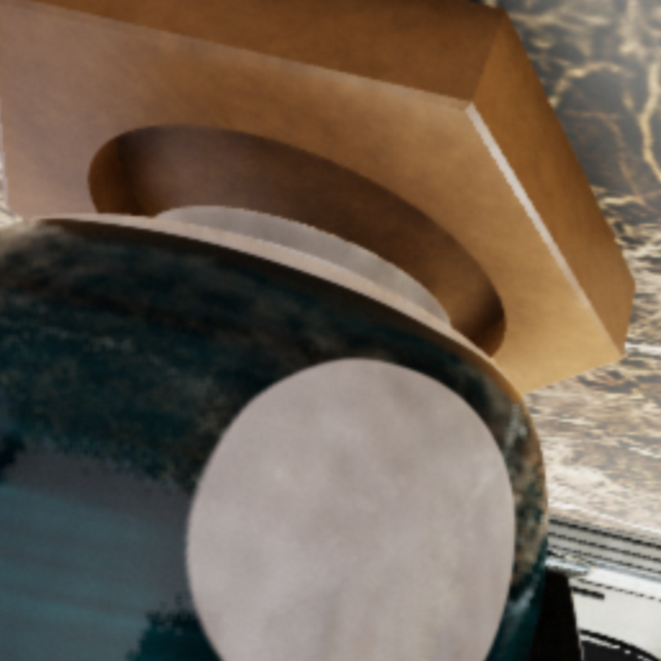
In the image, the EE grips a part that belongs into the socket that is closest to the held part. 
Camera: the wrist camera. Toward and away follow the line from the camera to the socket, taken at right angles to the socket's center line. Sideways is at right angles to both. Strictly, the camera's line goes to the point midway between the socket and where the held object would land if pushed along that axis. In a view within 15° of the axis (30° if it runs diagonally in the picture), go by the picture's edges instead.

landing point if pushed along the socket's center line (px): (313, 274)

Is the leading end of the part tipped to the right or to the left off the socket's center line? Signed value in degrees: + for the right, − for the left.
-3.4

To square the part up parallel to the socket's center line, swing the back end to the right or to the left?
left
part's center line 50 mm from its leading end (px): (208, 553)
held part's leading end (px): (306, 291)
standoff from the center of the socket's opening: 3.9 mm

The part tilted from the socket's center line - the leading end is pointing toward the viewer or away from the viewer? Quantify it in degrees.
toward, 5.1 deg

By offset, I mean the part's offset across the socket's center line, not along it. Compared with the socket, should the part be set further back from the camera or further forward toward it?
Further back
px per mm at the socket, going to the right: 5.1
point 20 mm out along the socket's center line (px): (266, 369)
